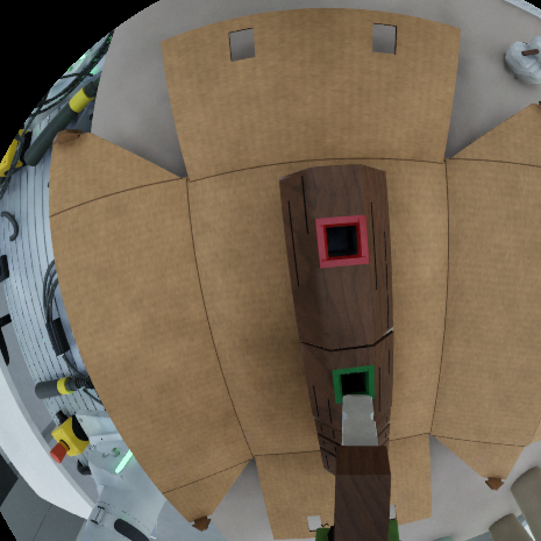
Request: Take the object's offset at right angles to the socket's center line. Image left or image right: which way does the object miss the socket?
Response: Image left
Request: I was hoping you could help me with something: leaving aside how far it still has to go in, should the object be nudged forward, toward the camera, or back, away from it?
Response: back
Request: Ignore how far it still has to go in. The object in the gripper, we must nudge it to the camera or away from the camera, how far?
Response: Away from the camera, 4 mm.
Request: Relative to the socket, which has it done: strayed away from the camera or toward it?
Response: toward
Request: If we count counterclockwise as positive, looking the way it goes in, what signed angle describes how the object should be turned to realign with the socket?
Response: 5.9°
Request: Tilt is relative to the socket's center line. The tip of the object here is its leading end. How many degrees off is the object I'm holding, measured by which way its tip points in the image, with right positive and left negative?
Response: 7.4°
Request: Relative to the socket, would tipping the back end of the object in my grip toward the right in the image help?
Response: Yes
